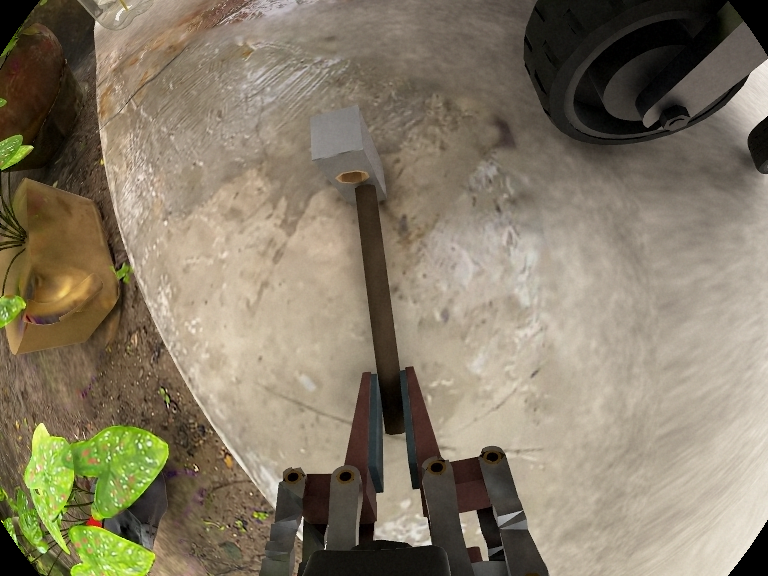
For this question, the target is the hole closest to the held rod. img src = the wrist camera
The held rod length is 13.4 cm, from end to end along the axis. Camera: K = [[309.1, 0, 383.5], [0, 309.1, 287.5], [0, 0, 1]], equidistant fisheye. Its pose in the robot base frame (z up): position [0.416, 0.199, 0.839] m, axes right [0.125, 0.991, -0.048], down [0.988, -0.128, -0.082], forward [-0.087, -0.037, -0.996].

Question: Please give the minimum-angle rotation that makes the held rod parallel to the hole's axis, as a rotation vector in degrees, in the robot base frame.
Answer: [0, 0, 0]
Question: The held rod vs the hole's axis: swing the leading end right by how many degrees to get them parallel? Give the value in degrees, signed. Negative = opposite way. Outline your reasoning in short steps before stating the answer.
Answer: Leading end at (365, 188)
50 mm back along its center line: (376, 276)
If it were straight, that would be at (376, 276)
The difference has a component of 0.3 px right
At about 1.92 px/mm, that's 0.3 / 1.92 = 0.2 mm
Its back end leans asin(0.2 / 50) = 0° that way
=> 0
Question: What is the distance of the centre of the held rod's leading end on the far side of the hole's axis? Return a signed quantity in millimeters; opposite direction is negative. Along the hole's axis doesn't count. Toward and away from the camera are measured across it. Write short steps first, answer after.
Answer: Leading end at (365, 188), hole at (352, 177)
Gap along the axis ≈ 3.1 mm
Pushed straight in, it lands at (364, 183)
Its miss has a component of 7.0 px to the far side
Scale that way ≈ 0.77 px/mm
Offset = 7.0 / 0.77 = 9.1 mm
=> 9.1
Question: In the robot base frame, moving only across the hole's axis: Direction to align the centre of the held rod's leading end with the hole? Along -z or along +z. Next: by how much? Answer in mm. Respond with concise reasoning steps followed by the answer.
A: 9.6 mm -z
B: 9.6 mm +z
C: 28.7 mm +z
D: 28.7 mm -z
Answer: Move right ≈ -6.2 mm, along [0.00, 1.00, -0.08]
Move to the far side ≈ -9.1 mm, along [0.00, -0.08, -1.00]
z: -6.2 × -0.08 + -9.1 × -1.0 = 9.6 mm
=> B
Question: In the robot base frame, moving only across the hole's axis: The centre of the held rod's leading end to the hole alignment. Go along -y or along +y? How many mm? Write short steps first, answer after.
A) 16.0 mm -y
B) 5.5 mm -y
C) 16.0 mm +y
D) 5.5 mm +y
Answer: Move right ≈ -6.2 mm, along [0.00, 1.00, -0.08]
Move to the far side ≈ -9.1 mm, along [0.00, -0.08, -1.00]
y: -6.2 × 1.0 + -9.1 × -0.08 = -5.5 mm
=> B
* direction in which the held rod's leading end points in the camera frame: [-0.13, -0.99, 0.09]
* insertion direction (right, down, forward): [-0.12, -0.99, 0.09]
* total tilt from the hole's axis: 0 degrees
